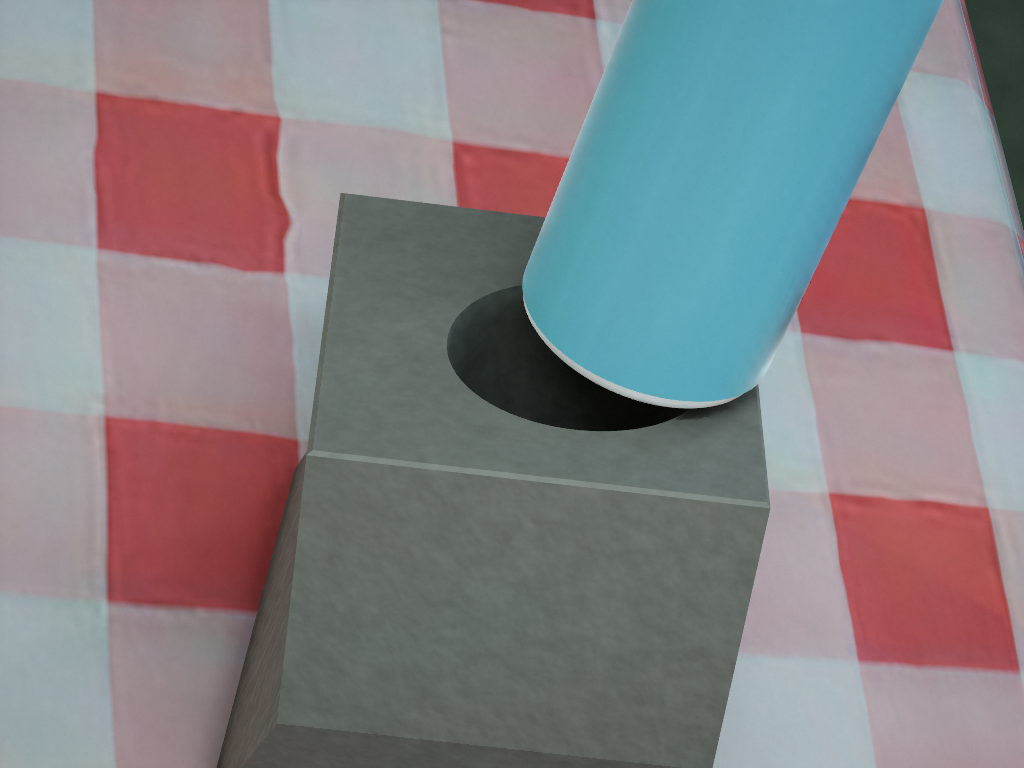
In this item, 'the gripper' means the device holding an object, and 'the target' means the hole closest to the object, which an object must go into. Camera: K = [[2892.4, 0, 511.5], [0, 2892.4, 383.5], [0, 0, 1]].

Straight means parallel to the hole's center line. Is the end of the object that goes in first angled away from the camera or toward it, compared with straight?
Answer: away

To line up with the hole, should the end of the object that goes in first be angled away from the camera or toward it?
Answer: toward

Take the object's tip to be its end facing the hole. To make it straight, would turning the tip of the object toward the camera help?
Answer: Yes

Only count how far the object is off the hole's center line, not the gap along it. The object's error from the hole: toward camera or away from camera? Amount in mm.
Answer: Away from camera, 1.4 mm.

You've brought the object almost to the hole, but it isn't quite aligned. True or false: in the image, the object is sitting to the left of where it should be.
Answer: False

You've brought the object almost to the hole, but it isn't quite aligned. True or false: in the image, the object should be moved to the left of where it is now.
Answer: True

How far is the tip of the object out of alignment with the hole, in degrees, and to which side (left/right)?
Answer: 11 degrees, left

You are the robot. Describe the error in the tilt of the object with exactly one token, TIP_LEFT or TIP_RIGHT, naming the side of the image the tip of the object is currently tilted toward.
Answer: TIP_LEFT

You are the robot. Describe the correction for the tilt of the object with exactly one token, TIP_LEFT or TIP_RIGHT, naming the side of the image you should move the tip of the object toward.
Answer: TIP_RIGHT
